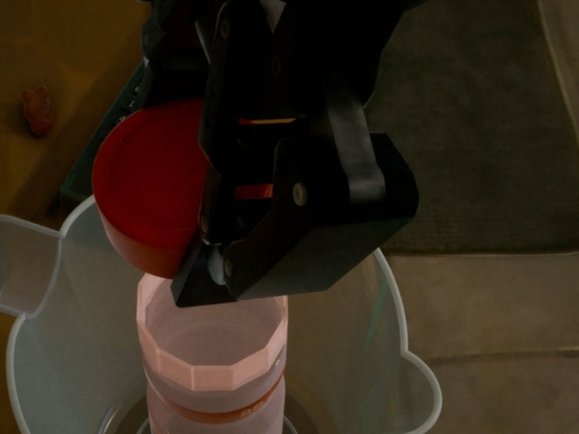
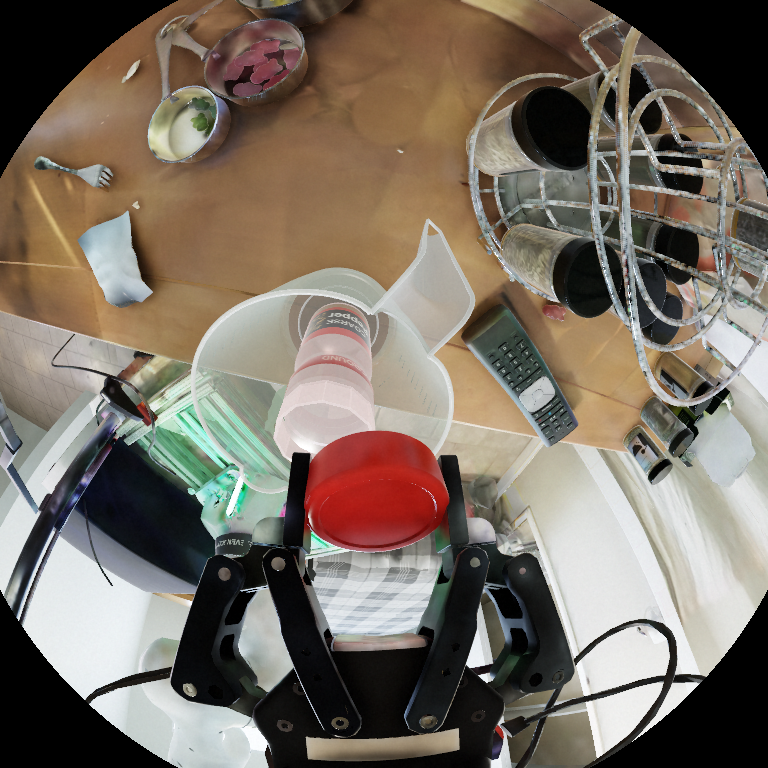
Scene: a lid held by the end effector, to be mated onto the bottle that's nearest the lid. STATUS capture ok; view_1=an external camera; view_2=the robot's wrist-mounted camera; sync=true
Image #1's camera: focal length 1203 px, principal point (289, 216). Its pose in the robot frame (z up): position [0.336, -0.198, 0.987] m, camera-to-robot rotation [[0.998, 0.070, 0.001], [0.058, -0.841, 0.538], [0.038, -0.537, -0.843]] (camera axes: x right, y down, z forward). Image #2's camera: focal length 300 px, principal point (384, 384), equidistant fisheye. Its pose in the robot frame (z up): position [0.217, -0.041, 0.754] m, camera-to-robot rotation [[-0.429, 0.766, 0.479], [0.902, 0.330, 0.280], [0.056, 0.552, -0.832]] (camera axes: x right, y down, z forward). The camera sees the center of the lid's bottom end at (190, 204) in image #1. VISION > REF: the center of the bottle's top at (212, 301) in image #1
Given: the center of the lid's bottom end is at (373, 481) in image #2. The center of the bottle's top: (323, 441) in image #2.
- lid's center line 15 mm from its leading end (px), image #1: (184, 176)
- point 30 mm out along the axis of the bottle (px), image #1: (210, 251)
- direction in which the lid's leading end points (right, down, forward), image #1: [0.06, 0.54, 0.84]
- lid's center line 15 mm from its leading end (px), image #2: (376, 509)
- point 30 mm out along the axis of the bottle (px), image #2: (317, 494)
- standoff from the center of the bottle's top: 2.26 cm
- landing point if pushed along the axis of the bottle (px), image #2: (371, 443)
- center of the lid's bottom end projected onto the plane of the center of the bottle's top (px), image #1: (193, 242)
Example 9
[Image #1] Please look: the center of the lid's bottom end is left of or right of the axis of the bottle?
left
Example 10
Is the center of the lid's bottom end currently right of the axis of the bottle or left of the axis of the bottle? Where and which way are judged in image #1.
left
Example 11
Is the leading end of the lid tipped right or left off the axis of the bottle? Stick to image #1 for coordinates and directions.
right
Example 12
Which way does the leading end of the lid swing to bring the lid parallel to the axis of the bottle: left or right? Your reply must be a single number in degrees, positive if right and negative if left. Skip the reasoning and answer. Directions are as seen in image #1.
-5
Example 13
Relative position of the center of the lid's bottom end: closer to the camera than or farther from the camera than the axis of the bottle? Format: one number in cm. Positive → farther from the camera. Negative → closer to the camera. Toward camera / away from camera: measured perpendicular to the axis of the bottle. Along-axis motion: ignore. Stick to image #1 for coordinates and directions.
2.17
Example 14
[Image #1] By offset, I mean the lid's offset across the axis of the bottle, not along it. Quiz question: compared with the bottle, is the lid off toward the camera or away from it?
Away from it
